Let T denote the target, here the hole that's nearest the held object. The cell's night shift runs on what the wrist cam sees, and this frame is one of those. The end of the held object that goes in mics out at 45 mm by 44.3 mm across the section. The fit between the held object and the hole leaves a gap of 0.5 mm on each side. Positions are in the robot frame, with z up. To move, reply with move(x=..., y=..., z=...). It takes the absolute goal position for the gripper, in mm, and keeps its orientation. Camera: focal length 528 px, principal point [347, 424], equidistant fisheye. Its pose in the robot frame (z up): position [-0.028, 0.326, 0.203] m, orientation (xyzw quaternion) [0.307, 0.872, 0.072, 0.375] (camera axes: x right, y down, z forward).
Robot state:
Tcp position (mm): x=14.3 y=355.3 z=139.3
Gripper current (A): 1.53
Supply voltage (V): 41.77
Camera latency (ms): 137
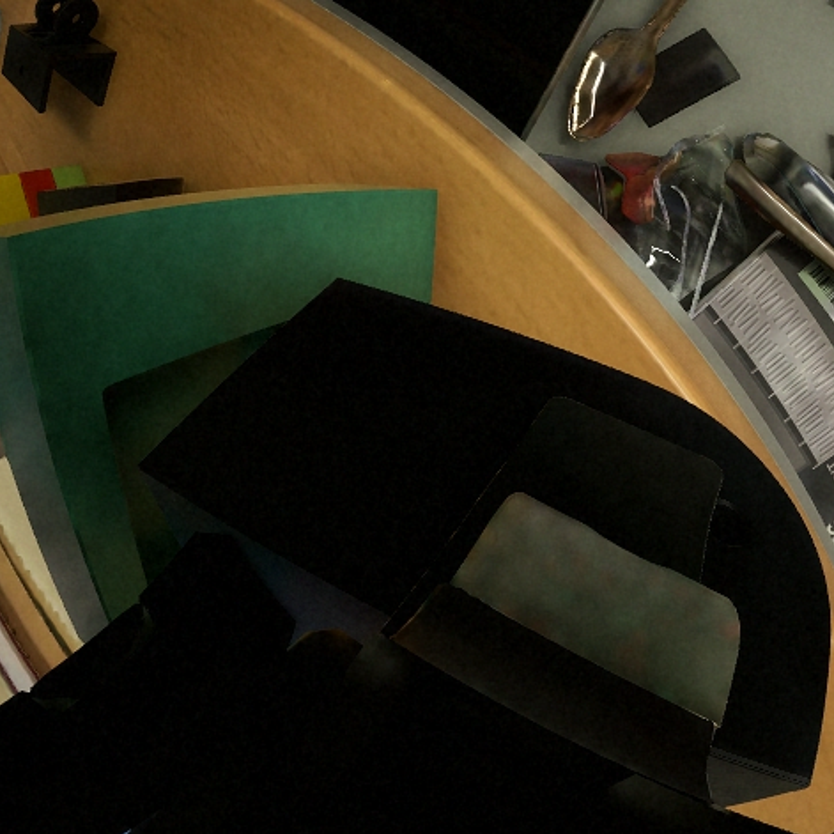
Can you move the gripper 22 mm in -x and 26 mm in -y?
move(x=-7.7, y=329.3, z=139.3)
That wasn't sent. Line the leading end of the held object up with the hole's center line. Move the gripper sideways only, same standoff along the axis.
move(x=20.5, y=360.6, z=136.2)
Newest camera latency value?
137 ms
